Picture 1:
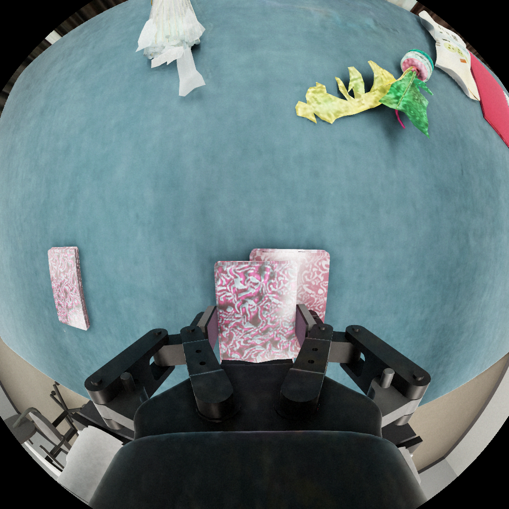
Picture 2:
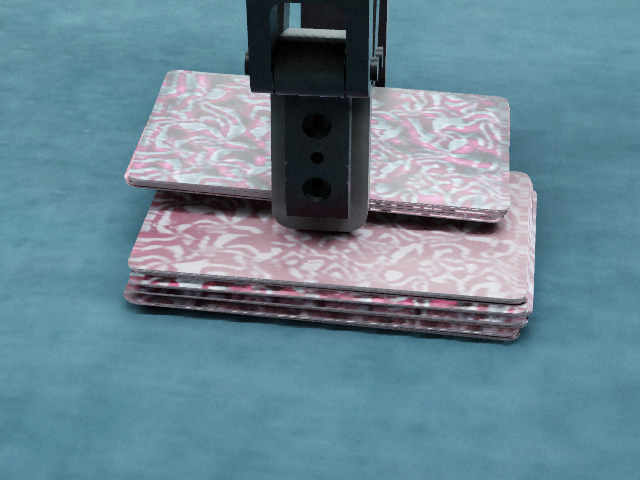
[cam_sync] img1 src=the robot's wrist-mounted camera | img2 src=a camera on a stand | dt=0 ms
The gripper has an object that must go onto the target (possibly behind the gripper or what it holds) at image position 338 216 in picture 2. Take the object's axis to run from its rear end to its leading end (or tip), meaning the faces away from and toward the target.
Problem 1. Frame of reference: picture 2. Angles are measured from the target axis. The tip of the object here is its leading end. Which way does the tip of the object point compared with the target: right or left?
Left

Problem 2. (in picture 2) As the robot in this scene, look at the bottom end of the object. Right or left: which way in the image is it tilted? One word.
left

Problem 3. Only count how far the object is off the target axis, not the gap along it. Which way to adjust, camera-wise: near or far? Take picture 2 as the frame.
Near.

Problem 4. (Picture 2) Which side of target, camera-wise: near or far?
Far.

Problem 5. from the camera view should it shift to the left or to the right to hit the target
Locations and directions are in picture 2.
to the right

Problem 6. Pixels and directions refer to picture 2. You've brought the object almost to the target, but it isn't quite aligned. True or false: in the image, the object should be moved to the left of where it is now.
False
